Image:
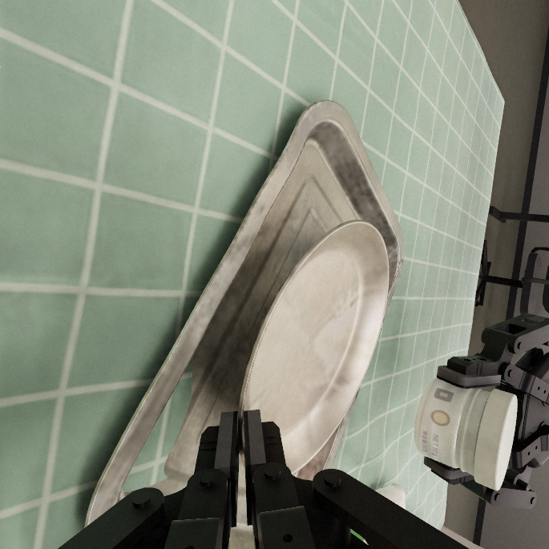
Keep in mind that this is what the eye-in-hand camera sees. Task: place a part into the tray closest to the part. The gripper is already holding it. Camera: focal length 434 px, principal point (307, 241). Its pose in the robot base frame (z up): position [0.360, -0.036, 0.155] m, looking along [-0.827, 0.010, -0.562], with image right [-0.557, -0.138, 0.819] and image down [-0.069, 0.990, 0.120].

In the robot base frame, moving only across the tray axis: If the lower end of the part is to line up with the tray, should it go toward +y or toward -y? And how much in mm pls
8.4 mm +y

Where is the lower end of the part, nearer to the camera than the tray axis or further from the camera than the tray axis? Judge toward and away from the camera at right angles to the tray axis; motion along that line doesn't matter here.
nearer

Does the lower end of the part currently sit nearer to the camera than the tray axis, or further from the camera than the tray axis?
nearer

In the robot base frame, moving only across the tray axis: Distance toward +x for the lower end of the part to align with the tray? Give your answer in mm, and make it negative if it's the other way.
-22.0

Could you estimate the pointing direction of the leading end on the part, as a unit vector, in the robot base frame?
[0.05, -0.14, -0.99]

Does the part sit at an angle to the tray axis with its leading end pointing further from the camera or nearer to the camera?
nearer

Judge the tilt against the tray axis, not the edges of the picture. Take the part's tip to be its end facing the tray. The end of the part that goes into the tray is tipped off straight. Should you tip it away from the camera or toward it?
away

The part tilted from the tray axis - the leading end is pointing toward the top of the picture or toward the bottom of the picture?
up

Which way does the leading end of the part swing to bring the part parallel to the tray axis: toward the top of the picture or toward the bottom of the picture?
down

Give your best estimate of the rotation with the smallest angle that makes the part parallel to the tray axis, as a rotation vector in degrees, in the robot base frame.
[8, 3, 0]

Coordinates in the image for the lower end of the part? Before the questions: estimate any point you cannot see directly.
(311, 340)

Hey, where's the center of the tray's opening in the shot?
(307, 343)

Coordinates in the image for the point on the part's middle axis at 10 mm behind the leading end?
(327, 347)

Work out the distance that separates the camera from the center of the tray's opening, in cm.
26.8 cm

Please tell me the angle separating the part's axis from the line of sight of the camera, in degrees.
64

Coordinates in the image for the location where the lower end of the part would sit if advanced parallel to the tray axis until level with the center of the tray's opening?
(287, 333)

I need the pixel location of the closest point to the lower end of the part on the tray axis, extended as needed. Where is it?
(330, 350)
